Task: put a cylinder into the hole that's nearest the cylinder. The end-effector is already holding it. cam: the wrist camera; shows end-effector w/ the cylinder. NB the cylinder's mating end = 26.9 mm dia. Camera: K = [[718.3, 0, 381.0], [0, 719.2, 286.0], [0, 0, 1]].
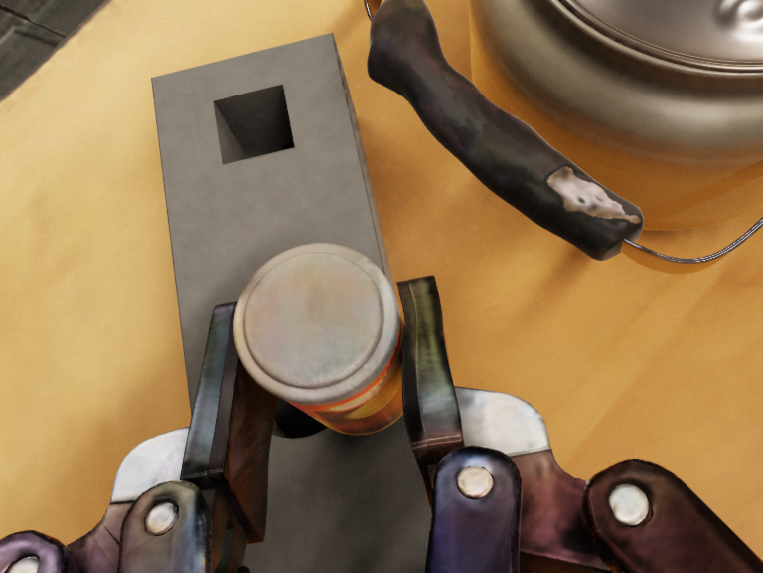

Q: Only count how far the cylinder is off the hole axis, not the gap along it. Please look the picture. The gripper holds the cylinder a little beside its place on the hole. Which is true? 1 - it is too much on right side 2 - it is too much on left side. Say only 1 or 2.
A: 1
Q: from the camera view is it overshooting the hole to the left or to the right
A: to the right
